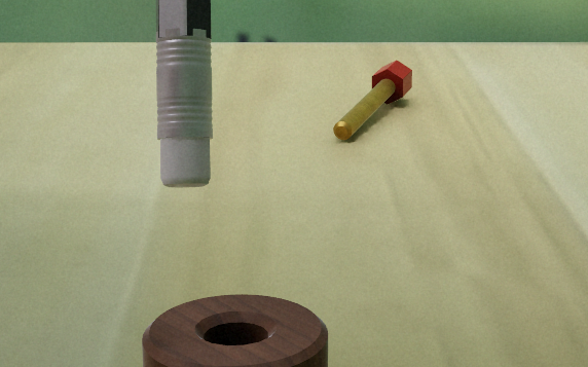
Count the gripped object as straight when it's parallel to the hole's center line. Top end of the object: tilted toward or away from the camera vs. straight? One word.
away

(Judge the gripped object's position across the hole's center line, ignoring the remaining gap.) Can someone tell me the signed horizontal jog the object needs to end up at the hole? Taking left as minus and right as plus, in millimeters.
+6 mm

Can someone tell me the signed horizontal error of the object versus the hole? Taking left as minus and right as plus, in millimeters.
-6 mm
